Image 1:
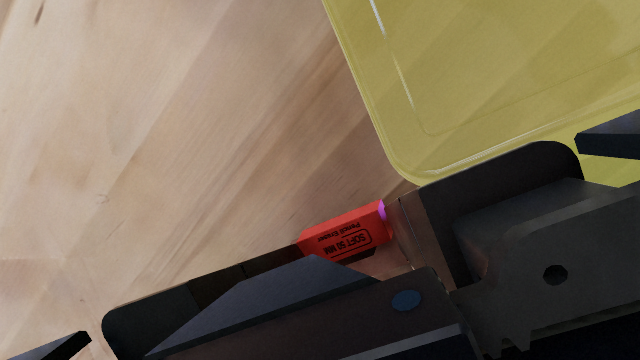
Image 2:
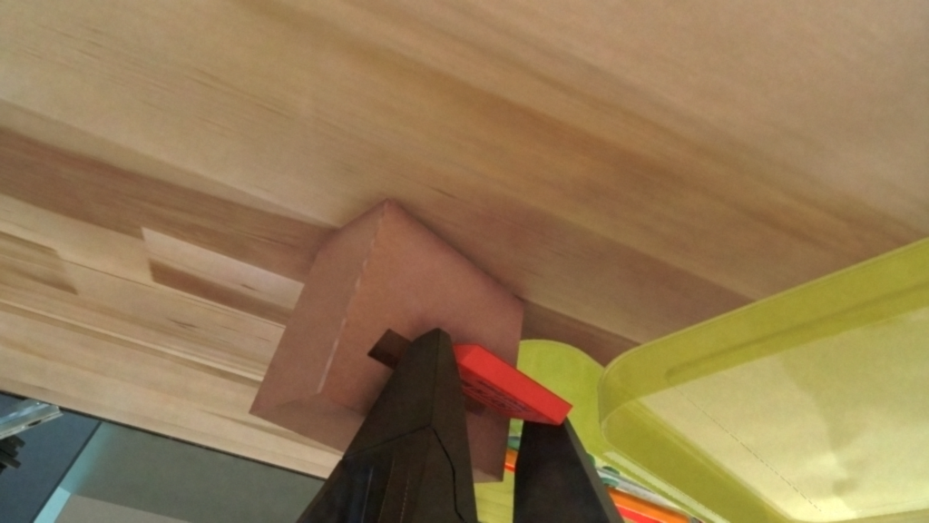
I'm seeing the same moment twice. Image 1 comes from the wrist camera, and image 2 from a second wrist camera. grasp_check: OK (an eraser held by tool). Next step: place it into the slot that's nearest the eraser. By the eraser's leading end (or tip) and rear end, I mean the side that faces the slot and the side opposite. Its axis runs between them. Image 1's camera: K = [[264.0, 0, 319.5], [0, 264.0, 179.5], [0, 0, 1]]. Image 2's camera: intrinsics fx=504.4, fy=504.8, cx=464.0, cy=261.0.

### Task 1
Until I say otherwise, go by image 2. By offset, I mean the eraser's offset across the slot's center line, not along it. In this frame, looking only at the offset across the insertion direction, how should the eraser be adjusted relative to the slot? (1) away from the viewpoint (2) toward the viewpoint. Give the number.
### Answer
2
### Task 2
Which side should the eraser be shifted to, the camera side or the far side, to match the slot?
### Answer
The camera side, 10.5 mm.
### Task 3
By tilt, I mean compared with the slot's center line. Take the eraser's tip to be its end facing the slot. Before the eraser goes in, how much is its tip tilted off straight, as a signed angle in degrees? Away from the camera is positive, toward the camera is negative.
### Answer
+7.8°
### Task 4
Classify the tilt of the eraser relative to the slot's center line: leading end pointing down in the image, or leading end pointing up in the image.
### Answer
Up
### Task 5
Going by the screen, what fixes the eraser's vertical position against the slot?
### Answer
Bring it higher
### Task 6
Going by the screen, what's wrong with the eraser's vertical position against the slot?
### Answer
It's low
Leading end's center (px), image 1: [354, 248]
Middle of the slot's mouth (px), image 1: [335, 262]
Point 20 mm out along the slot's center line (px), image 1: [318, 230]
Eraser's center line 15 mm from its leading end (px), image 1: [342, 228]
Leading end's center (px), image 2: [471, 382]
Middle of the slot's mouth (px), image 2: [436, 375]
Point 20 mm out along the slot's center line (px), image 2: [489, 361]
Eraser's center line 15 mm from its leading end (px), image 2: [507, 385]
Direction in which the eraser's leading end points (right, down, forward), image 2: [-0.65, 0.13, 0.75]
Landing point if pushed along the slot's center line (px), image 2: [465, 384]
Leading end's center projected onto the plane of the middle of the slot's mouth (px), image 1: [356, 252]
